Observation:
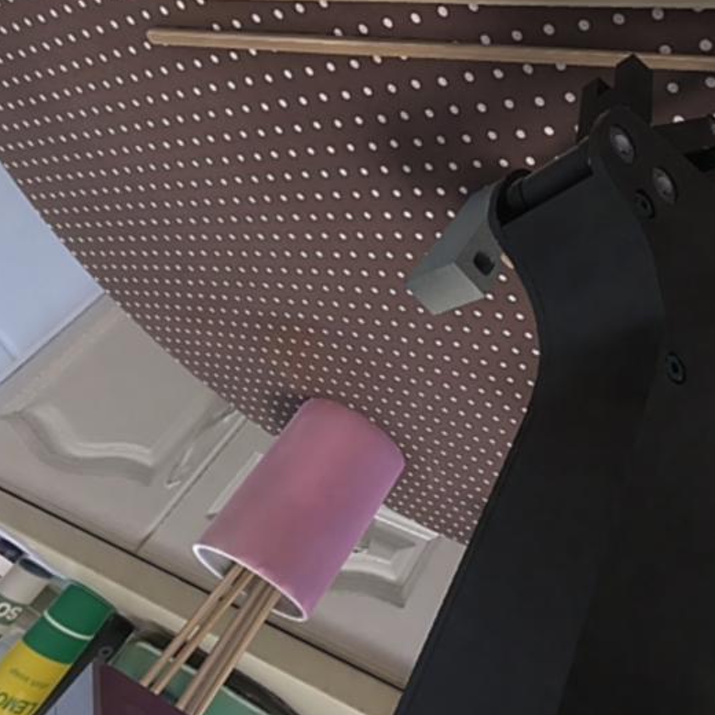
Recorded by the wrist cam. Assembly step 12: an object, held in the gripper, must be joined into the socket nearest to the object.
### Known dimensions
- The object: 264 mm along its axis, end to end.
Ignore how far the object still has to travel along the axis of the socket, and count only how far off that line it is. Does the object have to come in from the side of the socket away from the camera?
No

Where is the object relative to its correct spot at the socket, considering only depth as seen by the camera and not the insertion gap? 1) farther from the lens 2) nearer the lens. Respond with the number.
2

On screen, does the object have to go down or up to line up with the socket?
Up

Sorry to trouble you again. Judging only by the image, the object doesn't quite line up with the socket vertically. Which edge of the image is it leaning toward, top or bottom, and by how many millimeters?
Bottom, 1.7 mm

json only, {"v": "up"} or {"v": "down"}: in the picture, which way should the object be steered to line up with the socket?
{"v": "up"}
